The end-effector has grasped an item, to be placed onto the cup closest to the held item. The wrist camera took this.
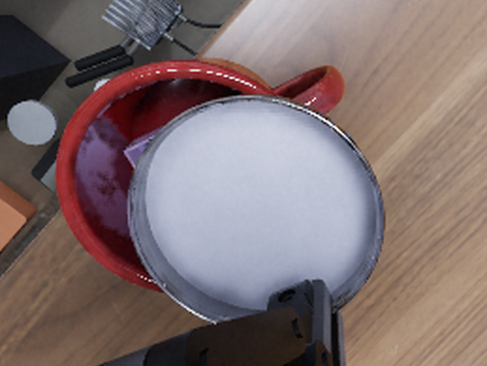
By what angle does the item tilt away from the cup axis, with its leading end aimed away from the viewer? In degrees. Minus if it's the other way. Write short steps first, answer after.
Leading end at [261, 209]
10 mm back along its center line: [256, 220]
If it were straight, that would be at [261, 220]
The difference has a component of 1.2 px away from the viewer
At about 2.69 px/mm, that's 1.2 / 2.69 = 0.4 mm
Its rear end leans asin(0.4 / 10) = 2° that way, so its leading end points toward the viewer
Answer: -2
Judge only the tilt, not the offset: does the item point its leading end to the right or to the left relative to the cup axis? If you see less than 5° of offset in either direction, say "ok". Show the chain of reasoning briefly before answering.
Leading end at [261, 209]
10 mm back along its center line: [256, 220]
If it were straight, that would be at [261, 220]
The difference has a component of 5.0 px to the left
At about 2.93 px/mm, that's 5.0 / 2.93 = 1.7 mm
Its rear end leans asin(1.7 / 10) = 10° that way, so its leading end points to the right
Answer: Right
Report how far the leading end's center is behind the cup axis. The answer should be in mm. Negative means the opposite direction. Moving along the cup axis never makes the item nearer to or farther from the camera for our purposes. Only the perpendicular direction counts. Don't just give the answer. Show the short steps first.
Leading end at [261, 209], cup at [190, 188]
Gap along the axis ≈ 8.0 mm
Pushed straight on, it lands at [261, 200]
Its miss has a component of 1.9 px away from the viewer
Scale that way ≈ 2.5 px/mm
Offset = 1.9 / 2.5 = 0.8 mm
Answer: 0.8
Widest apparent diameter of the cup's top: 262 px
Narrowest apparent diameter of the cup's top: 233 px
